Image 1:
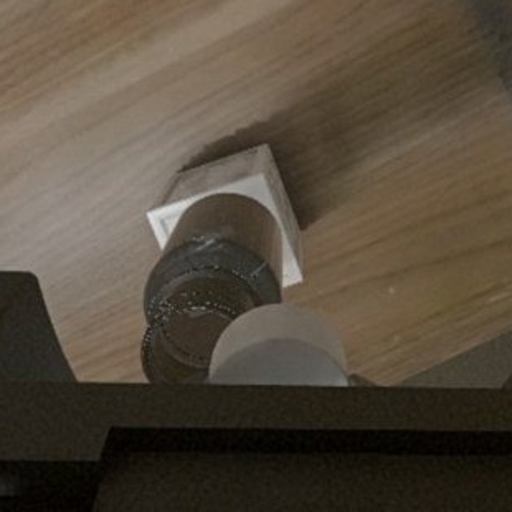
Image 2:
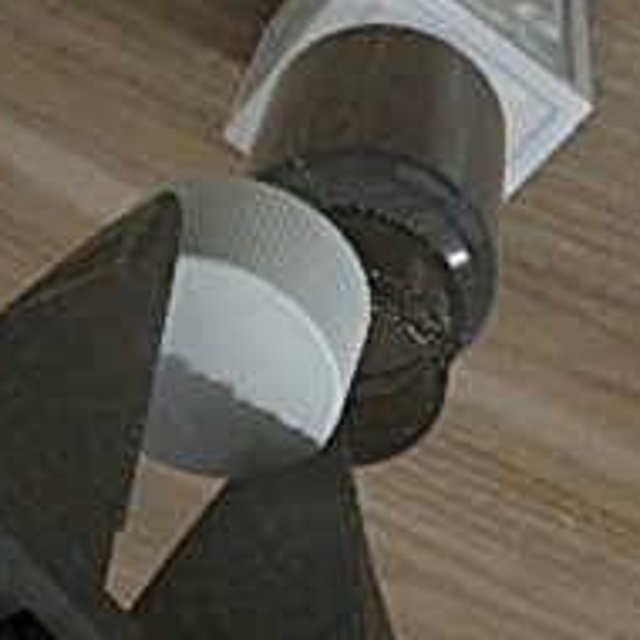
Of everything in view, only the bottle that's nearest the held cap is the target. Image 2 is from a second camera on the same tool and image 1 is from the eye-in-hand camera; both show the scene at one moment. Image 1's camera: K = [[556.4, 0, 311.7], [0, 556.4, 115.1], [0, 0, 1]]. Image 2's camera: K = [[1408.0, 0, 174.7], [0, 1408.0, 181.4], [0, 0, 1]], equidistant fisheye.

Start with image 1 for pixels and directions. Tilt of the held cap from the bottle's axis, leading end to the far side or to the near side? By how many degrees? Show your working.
If it were straight, the held cap would be seen about 35° from end-on
It's seen about 31° from end-on
Its back end leans 35 - 31 = 4° to the near side, so its leading end points to the far side
So: 4° to the far side
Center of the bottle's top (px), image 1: [198, 358]
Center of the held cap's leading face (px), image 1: [278, 367]
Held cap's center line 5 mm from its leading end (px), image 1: [278, 377]
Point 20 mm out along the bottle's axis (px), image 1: [186, 408]
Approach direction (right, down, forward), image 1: [-0.04, -0.19, 0.98]
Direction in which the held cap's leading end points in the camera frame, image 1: [-0.06, -0.11, 0.99]
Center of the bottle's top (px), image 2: [331, 386]
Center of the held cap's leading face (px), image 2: [236, 289]
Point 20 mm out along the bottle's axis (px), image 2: [310, 479]
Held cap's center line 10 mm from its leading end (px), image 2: [216, 334]
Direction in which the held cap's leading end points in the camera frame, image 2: [0.30, -0.53, 0.79]
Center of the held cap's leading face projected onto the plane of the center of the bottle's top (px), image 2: [242, 272]
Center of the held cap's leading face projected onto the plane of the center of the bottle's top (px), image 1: [278, 357]

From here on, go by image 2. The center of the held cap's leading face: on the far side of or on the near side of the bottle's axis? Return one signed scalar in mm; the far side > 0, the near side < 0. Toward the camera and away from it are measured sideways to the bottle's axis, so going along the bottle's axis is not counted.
-15.6

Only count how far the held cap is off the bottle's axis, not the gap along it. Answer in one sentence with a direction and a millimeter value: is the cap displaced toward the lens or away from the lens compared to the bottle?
It is displaced 15.6 mm toward the lens.
